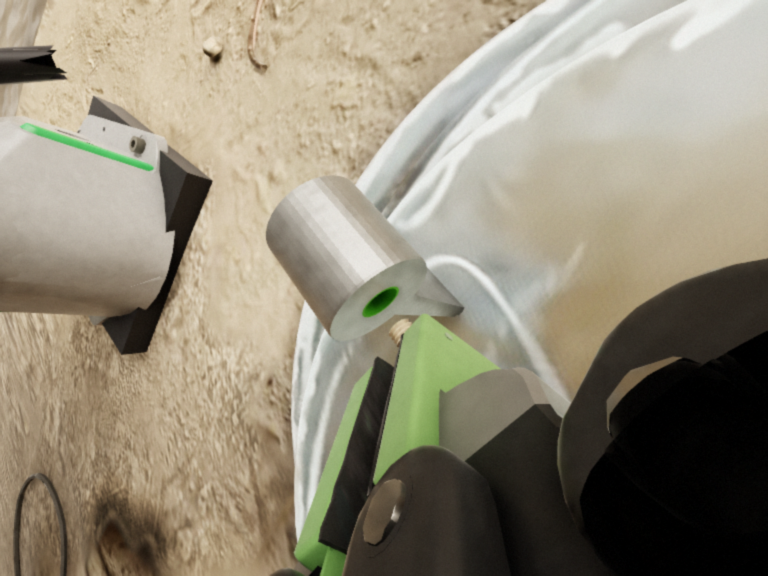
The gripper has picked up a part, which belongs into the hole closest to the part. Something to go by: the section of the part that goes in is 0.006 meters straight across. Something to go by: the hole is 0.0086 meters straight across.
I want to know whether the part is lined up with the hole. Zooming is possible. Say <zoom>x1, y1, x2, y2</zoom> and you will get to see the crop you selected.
<zoom>350, 260, 450, 360</zoom>
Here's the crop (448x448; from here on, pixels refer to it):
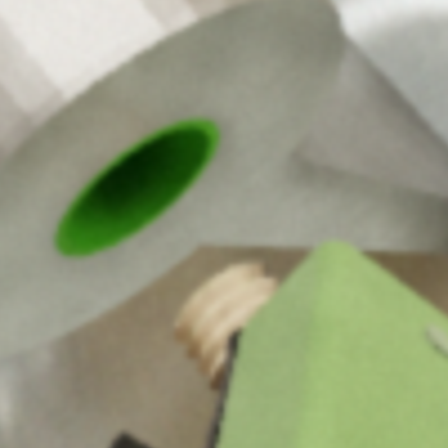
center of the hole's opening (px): [138, 189]
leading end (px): [216, 295]
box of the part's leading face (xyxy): [167, 254, 264, 335]
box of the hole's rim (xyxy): [65, 127, 209, 249]
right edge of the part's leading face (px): [264, 258]
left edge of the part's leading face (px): [169, 333]
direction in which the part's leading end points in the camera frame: [-0.57, -0.70, 0.43]
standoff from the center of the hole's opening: 5 mm
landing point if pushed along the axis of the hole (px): [153, 216]

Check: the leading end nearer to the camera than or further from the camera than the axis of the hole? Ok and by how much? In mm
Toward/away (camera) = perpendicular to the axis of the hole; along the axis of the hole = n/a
further, 4 mm

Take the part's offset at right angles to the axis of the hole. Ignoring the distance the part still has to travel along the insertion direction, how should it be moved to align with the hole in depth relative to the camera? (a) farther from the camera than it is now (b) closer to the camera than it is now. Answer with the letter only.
b

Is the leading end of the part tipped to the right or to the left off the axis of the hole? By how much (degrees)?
right, 0.5 deg

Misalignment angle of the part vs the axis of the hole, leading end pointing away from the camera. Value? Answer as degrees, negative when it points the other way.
2.6
